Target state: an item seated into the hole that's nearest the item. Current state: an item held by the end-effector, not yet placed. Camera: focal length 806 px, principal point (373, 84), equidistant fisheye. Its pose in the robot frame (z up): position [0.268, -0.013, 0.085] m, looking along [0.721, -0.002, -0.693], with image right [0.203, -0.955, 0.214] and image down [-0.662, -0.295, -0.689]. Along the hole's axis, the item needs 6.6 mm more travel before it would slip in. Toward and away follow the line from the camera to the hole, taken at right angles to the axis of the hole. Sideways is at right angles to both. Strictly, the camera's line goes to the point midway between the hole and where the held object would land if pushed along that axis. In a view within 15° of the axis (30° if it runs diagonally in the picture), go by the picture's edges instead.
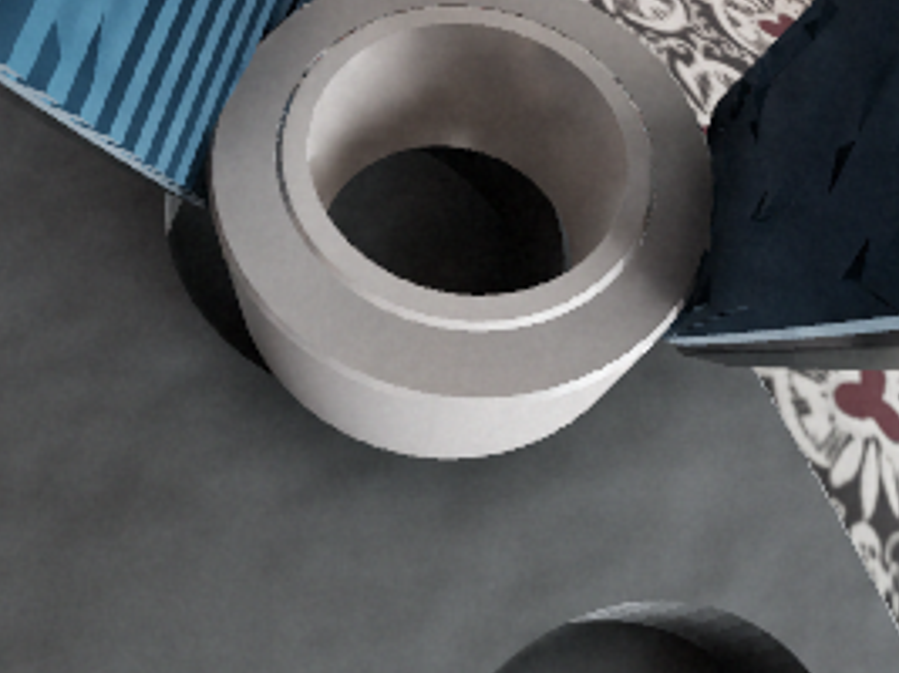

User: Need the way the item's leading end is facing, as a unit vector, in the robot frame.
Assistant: [0.16, -0.16, -0.97]
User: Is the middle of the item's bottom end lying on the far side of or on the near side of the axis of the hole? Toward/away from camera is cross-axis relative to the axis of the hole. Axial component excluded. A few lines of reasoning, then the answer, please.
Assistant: Leading end at (445, 253), hole at (373, 213)
Gap along the axis ≈ 6.6 mm
Pushed straight in, it lands at (427, 287)
Its miss has a component of 45.5 px to the near side
Scale that way ≈ 7.83 px/mm
Offset = 45.5 / 7.83 = 5.8 mm
So: near side
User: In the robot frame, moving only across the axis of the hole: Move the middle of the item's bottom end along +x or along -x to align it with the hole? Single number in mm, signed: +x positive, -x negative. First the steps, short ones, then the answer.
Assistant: Move right ≈ -8.3 mm, along [-0.16, -0.99, 0.00]
Move to the far side ≈ 5.8 mm, along [0.99, -0.16, 0.00]
x: -8.3 × -0.16 + 5.8 × 0.99 = 7.1 mm
So: 7.1
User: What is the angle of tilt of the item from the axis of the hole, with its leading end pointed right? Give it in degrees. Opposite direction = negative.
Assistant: 7
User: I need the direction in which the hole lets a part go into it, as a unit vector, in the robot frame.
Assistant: [0.00, 0.00, -1.00]
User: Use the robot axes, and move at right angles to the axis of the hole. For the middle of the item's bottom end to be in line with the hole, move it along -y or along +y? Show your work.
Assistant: Move right ≈ -8.3 mm, along [-0.16, -0.99, 0.00]
Move to the far side ≈ 5.8 mm, along [0.99, -0.16, 0.00]
y: -8.3 × -0.99 + 5.8 × -0.16 = 7.3 mm
So: +y
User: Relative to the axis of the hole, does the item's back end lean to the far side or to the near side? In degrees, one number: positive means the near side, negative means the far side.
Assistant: 11
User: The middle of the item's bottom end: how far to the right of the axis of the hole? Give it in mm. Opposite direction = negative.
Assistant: 8.3
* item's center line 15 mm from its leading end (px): (465, 171)
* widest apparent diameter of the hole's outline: 407 px
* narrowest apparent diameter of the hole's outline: 326 px
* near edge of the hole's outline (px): (287, 383)
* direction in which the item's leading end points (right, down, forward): [-0.03, 0.61, 0.79]
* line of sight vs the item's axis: 26°
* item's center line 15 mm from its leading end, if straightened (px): (497, 154)
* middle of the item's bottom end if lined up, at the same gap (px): (387, 176)
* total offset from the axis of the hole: 10.1 mm
